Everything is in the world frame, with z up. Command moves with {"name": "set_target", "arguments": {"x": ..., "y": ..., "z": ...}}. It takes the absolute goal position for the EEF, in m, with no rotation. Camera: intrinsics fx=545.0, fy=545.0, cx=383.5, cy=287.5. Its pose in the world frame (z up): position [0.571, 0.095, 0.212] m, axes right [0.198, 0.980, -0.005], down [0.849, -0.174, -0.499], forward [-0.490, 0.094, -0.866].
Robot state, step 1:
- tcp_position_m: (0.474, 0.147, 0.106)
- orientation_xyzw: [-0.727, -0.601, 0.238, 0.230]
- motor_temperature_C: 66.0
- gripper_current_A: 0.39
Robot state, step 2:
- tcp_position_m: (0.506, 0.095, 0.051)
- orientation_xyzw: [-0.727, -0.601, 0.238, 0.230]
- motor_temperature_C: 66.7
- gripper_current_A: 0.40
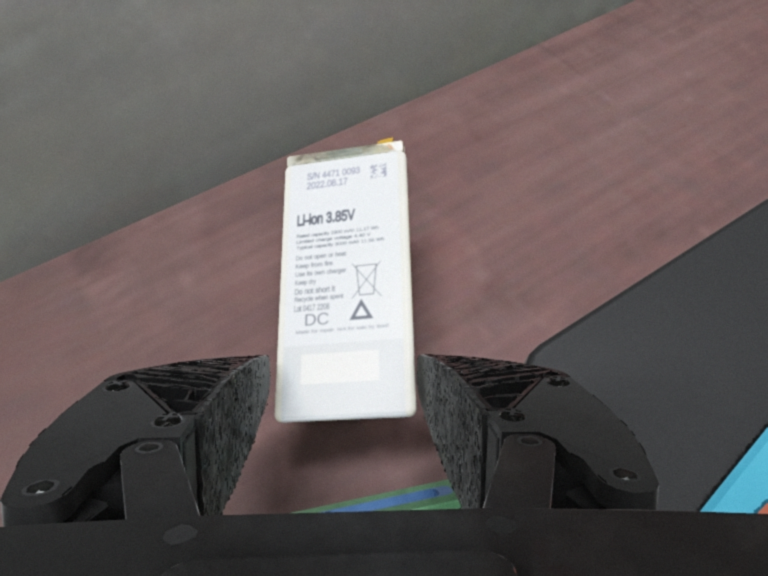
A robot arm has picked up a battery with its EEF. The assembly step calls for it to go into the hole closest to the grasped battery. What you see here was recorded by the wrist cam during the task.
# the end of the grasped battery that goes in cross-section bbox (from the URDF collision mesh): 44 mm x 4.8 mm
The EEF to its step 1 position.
{"name": "set_target", "arguments": {"x": 0.474, "y": 0.147, "z": 0.106}}
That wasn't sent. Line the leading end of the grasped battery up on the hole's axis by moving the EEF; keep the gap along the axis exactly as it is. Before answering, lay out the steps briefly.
Now at (0.506, 0.095, 0.051)
Move by (-0.002, 0.000, -0.005)
x: 0.506 - 0.002 = 0.504
y: 0.095 + 0.000 = 0.095
z: 0.051 - 0.005 = 0.046
Answer: {"name": "set_target", "arguments": {"x": 0.504, "y": 0.095, "z": 0.046}}
